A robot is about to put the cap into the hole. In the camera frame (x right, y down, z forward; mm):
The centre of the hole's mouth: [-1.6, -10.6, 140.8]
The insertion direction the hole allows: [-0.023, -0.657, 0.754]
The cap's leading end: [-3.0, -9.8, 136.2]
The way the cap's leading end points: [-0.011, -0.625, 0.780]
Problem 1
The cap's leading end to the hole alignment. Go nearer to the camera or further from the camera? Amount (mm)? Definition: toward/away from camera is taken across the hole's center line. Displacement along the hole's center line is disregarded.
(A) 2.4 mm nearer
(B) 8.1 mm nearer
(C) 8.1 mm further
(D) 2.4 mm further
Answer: D
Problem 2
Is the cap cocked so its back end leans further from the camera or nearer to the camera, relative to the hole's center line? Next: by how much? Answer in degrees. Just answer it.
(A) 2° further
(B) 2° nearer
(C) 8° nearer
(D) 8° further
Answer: B
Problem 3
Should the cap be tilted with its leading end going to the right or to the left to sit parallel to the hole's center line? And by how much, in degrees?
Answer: 1° left
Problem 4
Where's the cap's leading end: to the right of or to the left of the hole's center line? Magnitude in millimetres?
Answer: 1.5 mm left
